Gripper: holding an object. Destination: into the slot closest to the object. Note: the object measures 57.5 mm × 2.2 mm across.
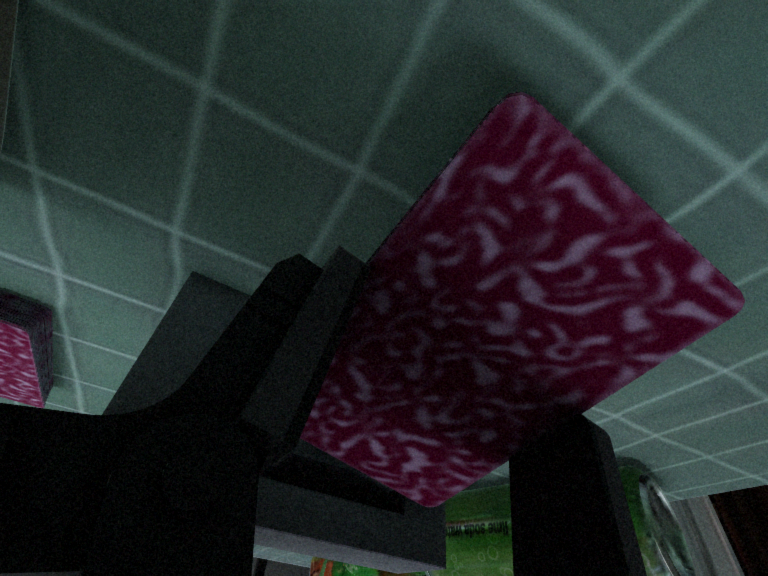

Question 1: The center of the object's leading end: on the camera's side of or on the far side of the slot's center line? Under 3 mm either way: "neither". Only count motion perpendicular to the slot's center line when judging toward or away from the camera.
neither

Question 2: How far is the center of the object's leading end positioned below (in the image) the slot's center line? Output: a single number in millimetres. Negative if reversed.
0.1

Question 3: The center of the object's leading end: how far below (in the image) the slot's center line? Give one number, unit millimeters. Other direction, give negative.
0.1

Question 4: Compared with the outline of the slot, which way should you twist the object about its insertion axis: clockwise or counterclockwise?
Twist it counterclockwise.

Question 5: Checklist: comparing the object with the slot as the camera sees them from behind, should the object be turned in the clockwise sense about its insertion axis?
No

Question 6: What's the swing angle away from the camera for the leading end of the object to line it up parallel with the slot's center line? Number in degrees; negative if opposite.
12
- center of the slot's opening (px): (315, 475)
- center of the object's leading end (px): (343, 460)
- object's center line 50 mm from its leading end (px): (474, 346)
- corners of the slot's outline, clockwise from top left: (214, 430), (405, 486), (404, 514), (202, 461)
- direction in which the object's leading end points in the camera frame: [-0.59, 0.67, 0.45]
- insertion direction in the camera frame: [-0.52, 0.55, 0.66]
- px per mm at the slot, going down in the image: 3.6
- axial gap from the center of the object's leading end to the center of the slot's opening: 18.1 mm
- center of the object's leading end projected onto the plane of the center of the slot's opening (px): (315, 476)
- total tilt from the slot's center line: 15°
